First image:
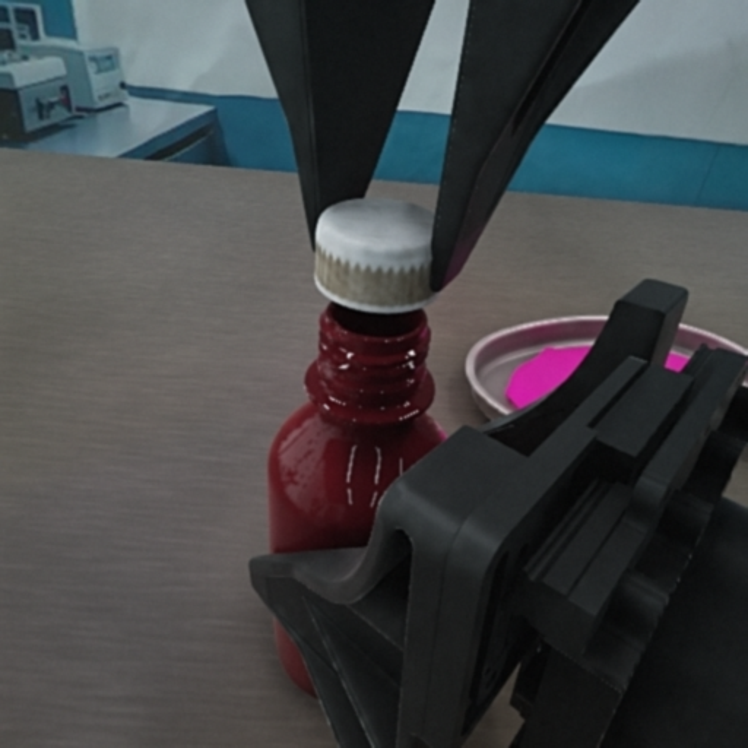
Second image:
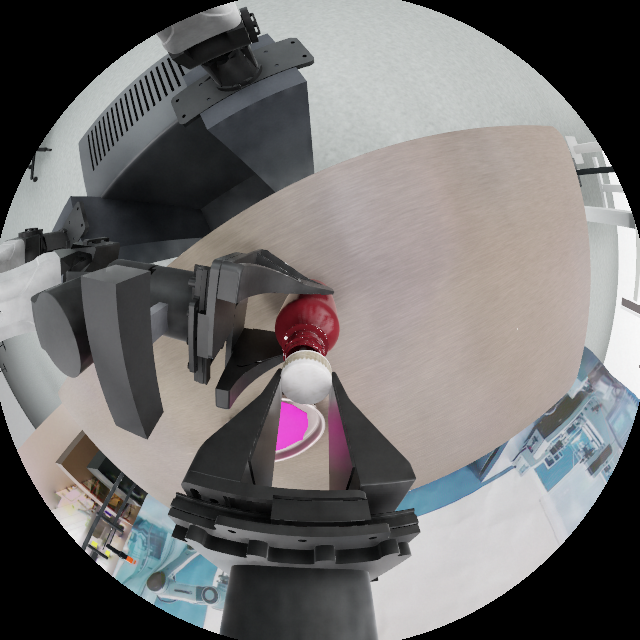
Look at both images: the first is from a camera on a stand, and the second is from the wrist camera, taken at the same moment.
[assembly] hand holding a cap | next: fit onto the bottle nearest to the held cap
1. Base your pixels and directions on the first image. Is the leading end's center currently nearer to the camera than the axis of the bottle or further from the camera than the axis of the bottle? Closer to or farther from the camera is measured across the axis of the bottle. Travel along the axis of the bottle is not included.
further

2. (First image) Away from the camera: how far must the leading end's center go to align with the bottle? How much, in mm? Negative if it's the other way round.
-5.3

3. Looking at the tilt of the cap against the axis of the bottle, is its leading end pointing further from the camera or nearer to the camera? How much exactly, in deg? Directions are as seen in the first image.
further, 1°
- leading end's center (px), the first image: (378,281)
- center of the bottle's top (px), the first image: (377,313)
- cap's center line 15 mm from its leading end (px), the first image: (383,220)
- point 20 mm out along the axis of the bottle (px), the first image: (384,232)
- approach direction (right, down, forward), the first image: [-0.08, 0.81, 0.58]
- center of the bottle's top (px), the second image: (303,360)
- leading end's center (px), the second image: (306,371)
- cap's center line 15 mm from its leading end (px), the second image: (305,385)
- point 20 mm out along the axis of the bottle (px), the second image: (300,378)
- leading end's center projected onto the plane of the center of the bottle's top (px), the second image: (307,366)
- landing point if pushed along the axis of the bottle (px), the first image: (376,302)

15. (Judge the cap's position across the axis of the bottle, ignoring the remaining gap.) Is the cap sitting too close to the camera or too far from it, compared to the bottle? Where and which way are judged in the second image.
Too far

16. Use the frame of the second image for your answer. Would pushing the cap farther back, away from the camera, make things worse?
Yes
